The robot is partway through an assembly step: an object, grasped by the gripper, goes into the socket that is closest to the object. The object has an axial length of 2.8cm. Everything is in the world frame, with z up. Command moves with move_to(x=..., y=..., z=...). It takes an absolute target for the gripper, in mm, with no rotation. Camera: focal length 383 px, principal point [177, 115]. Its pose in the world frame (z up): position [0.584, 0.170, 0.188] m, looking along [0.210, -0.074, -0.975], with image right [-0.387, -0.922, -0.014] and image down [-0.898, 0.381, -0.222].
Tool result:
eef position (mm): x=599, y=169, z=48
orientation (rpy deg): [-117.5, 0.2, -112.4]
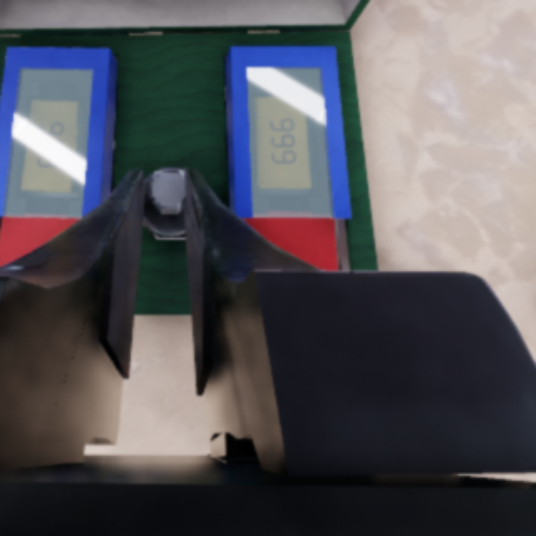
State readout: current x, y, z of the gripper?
x=599, y=169, z=48
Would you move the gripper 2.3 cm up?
move_to(x=599, y=169, z=71)
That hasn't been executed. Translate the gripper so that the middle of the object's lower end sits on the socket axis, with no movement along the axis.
move_to(x=599, y=169, z=48)
